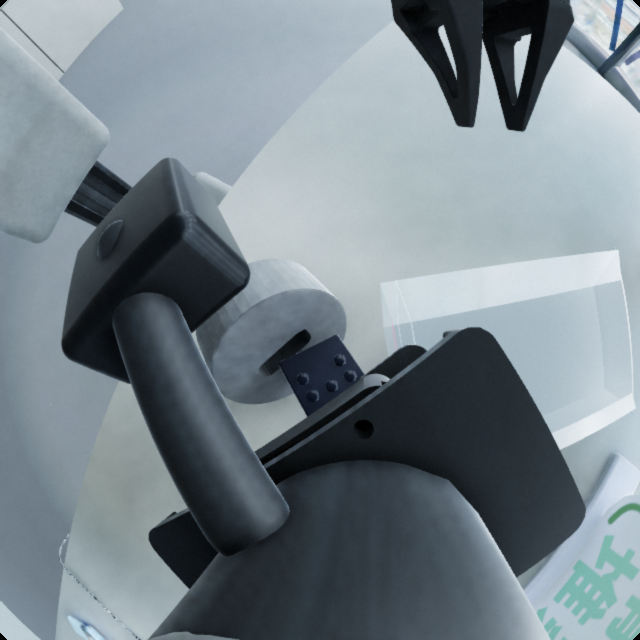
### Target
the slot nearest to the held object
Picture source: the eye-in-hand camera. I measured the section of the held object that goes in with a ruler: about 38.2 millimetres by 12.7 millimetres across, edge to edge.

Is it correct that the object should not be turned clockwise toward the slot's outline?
Yes

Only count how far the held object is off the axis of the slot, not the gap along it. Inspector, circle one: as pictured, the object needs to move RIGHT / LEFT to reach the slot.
Left

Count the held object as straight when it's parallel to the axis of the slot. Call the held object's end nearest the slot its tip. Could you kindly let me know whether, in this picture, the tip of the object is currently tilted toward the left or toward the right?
The tip is tilted toward the right.

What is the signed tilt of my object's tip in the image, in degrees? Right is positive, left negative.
5°

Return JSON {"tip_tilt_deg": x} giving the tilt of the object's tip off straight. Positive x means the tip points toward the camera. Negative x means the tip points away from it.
{"tip_tilt_deg": 11}
